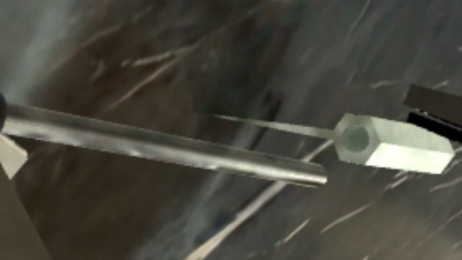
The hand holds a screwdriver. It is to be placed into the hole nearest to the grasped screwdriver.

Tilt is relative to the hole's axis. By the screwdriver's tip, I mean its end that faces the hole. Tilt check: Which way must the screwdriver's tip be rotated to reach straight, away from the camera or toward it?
The tip must be rotated 3° away from the camera.
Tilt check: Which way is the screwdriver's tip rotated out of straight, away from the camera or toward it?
The tip is rotated 3° toward the camera.
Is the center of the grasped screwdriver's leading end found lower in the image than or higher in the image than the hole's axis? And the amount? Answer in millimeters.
Lower, 10 mm
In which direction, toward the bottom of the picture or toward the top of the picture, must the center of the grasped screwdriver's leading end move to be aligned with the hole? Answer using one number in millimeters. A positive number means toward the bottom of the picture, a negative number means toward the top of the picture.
-10
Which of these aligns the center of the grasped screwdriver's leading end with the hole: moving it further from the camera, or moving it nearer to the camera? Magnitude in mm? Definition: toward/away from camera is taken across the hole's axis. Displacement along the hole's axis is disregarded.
Nearer, 2 mm
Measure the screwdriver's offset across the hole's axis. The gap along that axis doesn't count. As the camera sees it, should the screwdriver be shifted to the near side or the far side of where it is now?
the near side
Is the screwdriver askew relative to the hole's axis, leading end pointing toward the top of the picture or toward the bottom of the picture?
Down
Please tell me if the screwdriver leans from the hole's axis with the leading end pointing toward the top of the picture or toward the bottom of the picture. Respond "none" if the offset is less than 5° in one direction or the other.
none
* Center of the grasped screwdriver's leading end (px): [318, 176]
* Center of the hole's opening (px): [355, 138]
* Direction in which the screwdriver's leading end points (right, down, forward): [0.74, 0.24, 0.63]
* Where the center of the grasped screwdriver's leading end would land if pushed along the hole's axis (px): [343, 178]
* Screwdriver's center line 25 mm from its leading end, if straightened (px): [257, 170]
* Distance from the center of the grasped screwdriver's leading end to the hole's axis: 10 mm
